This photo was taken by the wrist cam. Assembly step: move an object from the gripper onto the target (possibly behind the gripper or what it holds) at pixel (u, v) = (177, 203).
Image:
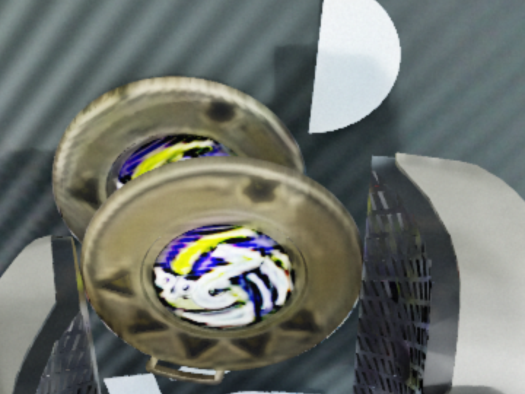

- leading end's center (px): (220, 278)
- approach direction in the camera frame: [-0.05, -0.78, 0.63]
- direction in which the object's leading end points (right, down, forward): [-0.05, -0.78, 0.63]
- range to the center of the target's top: 15.1 cm
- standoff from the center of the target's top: 19.1 mm
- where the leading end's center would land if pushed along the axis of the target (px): (219, 187)
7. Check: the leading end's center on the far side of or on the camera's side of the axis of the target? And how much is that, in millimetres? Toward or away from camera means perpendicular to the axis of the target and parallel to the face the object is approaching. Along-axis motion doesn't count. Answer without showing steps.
3.2 mm to the camera's side
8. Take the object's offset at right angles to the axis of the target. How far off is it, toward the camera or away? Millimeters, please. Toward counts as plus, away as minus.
+3.2 mm
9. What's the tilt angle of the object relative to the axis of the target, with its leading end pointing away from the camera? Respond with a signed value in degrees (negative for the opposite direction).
0.0
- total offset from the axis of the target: 7.0 mm
